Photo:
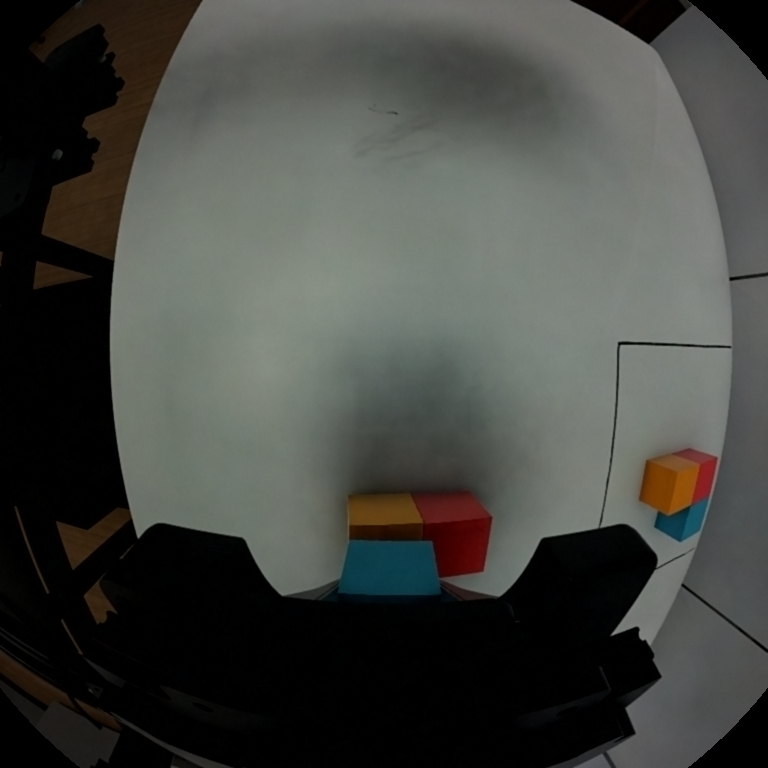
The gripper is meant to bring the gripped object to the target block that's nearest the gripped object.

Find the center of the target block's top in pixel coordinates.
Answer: [385, 554]

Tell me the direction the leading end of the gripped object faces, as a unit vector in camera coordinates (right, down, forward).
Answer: [0.03, -0.12, 0.99]

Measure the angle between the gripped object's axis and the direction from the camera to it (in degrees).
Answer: 38.6°

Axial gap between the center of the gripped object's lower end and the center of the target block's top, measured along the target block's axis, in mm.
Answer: 17 mm

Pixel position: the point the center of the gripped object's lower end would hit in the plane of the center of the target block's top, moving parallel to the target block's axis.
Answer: [386, 554]

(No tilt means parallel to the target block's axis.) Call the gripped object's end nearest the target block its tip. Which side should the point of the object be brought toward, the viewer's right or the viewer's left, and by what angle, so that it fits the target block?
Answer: The viewer's left, 8.2°

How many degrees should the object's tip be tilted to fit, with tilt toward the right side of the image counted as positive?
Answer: -8.2°

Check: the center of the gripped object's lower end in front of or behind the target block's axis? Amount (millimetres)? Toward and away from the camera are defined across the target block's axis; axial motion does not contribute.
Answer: 0 mm
